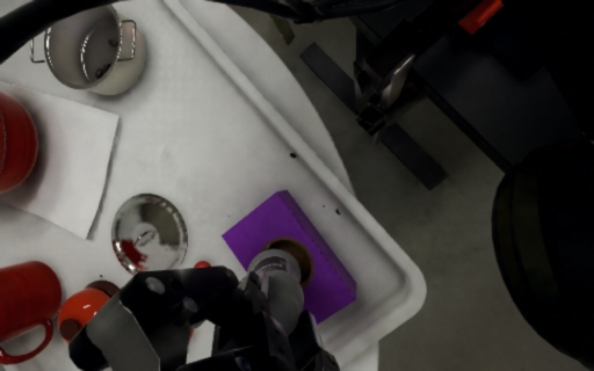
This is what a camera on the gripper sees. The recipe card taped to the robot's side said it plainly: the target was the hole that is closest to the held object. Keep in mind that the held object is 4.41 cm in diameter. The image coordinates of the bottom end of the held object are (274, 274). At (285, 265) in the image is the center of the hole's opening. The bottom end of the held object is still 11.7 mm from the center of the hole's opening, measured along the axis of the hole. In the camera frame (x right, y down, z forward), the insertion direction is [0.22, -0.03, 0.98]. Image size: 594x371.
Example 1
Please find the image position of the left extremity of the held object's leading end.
(247, 275)
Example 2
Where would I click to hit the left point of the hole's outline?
(260, 263)
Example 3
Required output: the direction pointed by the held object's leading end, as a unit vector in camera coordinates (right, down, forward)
[-0.09, -0.04, 1.00]
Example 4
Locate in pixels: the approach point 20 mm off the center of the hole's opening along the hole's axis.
(278, 273)
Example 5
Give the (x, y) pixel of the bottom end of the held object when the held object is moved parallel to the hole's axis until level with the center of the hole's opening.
(278, 270)
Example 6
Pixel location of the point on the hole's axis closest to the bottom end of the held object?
(281, 270)
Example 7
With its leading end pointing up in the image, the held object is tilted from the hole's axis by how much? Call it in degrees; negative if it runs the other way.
0.3
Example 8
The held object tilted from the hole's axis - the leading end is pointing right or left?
left
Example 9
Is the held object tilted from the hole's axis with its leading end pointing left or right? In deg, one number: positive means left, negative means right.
17.7
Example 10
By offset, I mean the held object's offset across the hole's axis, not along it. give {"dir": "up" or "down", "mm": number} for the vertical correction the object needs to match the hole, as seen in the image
{"dir": "up", "mm": 4}
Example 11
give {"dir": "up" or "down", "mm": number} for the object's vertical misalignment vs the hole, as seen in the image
{"dir": "down", "mm": 4}
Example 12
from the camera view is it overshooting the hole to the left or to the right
to the left
